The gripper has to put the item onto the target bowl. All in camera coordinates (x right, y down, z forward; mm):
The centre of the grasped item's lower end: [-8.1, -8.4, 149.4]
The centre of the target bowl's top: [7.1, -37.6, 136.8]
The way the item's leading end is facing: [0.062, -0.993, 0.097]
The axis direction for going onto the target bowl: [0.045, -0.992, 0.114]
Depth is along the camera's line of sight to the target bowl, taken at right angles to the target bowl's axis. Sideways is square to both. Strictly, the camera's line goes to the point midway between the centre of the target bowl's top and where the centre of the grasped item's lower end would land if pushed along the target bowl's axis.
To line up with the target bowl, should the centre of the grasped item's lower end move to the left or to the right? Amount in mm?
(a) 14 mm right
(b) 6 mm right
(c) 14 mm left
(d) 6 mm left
a
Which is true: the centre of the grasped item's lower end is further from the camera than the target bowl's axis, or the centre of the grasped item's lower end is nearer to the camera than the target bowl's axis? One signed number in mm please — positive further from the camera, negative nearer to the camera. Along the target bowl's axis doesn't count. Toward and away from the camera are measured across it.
16
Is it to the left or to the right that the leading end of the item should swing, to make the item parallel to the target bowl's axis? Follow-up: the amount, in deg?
1° left
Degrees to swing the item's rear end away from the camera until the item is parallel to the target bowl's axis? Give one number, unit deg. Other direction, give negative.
-1
